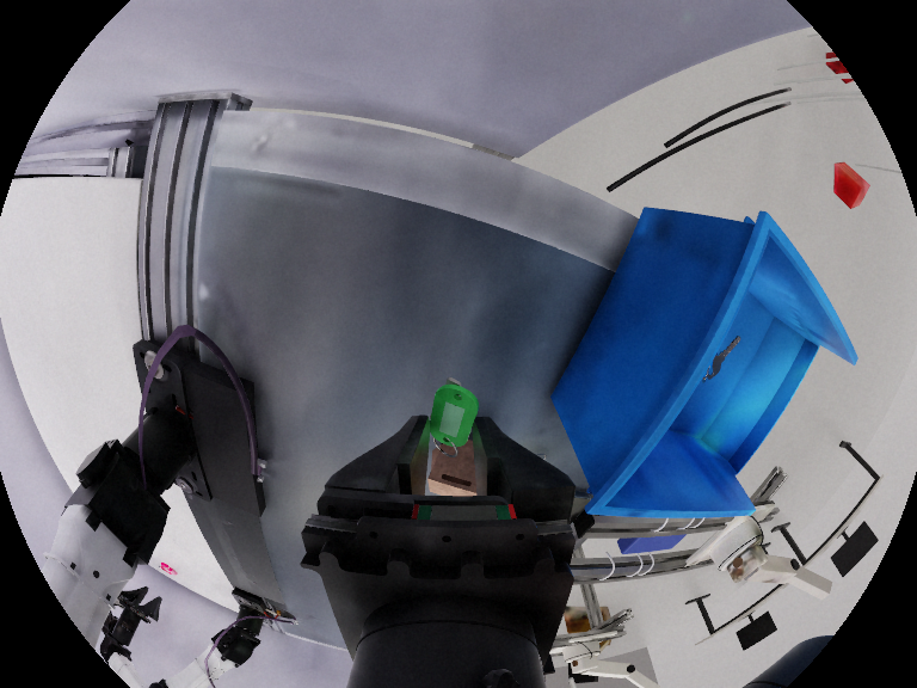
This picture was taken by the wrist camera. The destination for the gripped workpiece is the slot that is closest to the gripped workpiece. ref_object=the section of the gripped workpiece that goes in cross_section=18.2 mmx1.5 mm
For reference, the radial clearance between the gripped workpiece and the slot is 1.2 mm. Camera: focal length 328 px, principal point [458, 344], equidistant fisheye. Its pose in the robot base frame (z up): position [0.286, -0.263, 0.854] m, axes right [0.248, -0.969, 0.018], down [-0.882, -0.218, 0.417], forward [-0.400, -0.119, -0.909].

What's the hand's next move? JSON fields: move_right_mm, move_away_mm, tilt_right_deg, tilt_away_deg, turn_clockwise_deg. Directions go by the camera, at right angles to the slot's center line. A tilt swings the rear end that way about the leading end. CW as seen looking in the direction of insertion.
{"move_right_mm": 7.7, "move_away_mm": -4.6, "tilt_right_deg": -7, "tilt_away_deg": -1, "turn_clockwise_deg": -20}
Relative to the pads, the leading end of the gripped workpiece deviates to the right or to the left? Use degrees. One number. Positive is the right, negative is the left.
-7
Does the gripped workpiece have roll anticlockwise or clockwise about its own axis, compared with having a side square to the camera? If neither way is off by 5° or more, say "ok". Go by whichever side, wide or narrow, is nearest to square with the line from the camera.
clockwise
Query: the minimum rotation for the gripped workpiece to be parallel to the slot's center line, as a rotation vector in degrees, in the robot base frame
[-2, -2, 7]
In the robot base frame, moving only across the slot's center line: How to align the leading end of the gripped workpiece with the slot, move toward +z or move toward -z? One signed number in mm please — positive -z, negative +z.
-4.3
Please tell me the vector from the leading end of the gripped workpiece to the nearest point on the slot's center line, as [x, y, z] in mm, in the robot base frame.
[0.5, -7.9, 4.3]
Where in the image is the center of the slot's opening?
[456, 480]
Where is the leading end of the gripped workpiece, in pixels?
[443, 453]
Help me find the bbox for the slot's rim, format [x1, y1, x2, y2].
[441, 474, 471, 486]
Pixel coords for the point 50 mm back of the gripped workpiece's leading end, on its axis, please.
[454, 402]
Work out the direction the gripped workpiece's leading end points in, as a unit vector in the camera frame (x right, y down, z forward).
[-0.14, 0.74, 0.65]
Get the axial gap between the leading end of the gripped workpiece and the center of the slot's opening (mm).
31.6 mm
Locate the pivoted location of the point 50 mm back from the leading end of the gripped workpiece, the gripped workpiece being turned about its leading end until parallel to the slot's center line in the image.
[440, 403]
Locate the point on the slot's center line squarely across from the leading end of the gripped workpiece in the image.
[456, 459]
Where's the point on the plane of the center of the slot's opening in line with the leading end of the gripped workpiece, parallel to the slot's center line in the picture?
[444, 474]
